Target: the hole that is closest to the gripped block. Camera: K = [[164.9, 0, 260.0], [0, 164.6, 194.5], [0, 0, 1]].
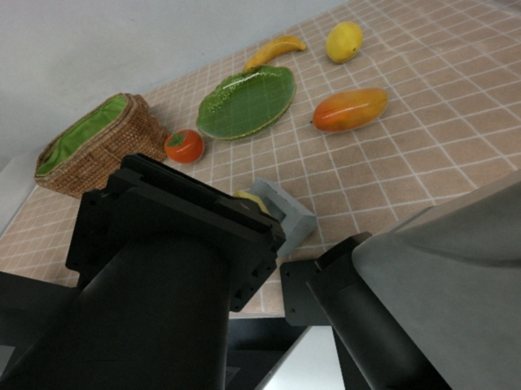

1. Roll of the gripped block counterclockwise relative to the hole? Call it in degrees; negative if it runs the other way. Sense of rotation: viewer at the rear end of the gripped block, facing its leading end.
-3
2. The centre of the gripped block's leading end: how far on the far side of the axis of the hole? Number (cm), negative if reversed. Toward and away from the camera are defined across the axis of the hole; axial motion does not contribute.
0.6
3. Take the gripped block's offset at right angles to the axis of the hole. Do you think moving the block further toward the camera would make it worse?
No
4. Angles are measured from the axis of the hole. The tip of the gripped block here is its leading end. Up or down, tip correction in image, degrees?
Up 10°
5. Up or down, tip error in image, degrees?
Down 10°
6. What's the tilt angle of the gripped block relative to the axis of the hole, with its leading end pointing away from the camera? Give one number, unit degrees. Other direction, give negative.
-11
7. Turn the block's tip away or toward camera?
away
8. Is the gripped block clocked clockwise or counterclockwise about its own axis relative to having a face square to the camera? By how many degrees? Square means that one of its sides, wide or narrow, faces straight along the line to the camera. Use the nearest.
clockwise, 31°
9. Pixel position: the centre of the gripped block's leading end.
[256, 216]
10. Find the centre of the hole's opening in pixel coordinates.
[267, 217]
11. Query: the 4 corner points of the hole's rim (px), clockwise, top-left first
[265, 195], [287, 215], [268, 241], [250, 219]
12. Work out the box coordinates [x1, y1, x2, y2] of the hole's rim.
[250, 195, 287, 241]
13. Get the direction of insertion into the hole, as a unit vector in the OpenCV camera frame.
[0.62, 0.14, 0.77]
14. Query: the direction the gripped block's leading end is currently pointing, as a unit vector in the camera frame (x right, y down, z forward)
[0.74, 0.29, 0.61]
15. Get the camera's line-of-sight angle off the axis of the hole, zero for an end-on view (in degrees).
36°
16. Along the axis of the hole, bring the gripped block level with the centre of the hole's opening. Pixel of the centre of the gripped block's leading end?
[263, 216]
